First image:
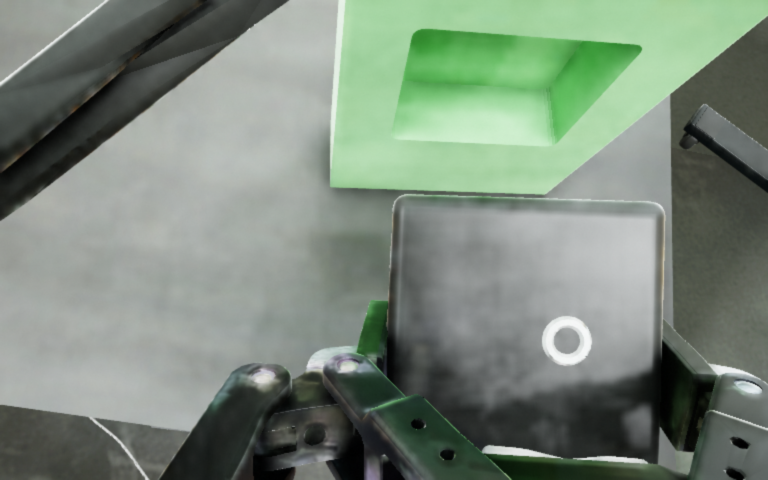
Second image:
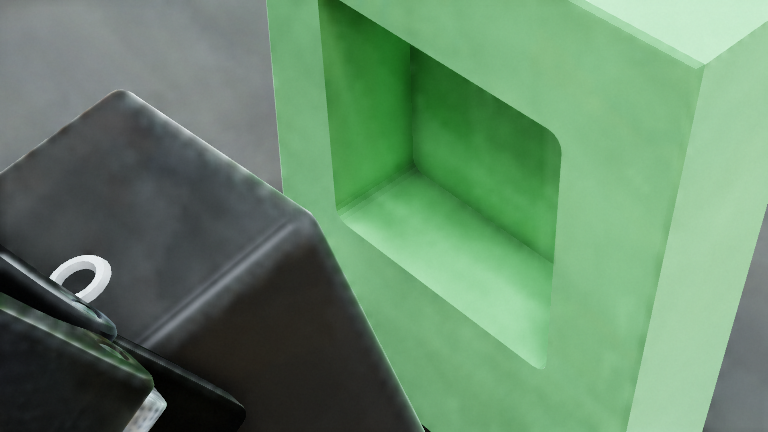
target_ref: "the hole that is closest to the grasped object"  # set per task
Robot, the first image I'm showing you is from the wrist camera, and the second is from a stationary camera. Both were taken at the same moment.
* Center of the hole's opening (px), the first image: (498, 99)
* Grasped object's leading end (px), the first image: (510, 210)
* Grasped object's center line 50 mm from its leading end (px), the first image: (506, 359)
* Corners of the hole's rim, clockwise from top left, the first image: (415, 27), (655, 46), (552, 146), (383, 138)
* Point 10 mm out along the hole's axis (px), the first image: (500, 123)
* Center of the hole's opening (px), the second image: (432, 183)
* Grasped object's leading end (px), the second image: (277, 261)
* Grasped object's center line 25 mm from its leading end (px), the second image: (187, 335)
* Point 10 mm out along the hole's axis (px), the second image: (402, 204)
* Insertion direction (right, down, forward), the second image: [0.73, -0.48, 0.49]
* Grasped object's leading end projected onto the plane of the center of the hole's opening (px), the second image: (429, 162)
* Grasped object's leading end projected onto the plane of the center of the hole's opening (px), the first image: (500, 90)
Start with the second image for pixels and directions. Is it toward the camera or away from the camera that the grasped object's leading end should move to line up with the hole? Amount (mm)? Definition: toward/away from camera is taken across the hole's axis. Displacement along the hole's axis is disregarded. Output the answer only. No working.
Away, 4.0 mm
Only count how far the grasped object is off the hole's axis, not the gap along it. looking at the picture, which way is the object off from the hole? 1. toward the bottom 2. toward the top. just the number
2
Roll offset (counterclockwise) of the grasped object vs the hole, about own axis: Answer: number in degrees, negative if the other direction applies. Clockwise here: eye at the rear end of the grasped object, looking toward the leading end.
11
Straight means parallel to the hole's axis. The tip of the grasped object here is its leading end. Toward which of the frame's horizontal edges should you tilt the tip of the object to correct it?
Toward the bottom edge
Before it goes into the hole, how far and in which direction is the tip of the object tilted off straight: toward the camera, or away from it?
11° toward the camera
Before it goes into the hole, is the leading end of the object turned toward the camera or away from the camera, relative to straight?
toward
